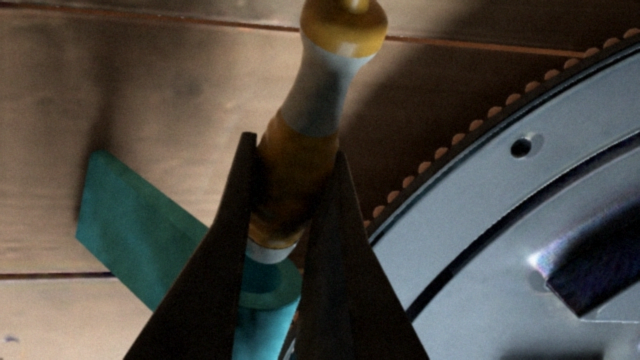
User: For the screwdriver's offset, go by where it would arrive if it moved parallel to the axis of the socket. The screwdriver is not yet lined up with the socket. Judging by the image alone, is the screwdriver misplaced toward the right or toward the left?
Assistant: Toward the right
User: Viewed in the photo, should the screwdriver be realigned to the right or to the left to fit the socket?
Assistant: Left
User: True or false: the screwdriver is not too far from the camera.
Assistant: True
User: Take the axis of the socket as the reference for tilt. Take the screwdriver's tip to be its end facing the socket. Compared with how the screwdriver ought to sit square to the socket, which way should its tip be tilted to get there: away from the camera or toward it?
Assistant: Toward it
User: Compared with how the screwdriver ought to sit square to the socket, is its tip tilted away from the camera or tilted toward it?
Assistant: Away from the camera
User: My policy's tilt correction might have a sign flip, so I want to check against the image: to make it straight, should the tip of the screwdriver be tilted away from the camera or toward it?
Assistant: The tip should be tilted toward the camera.
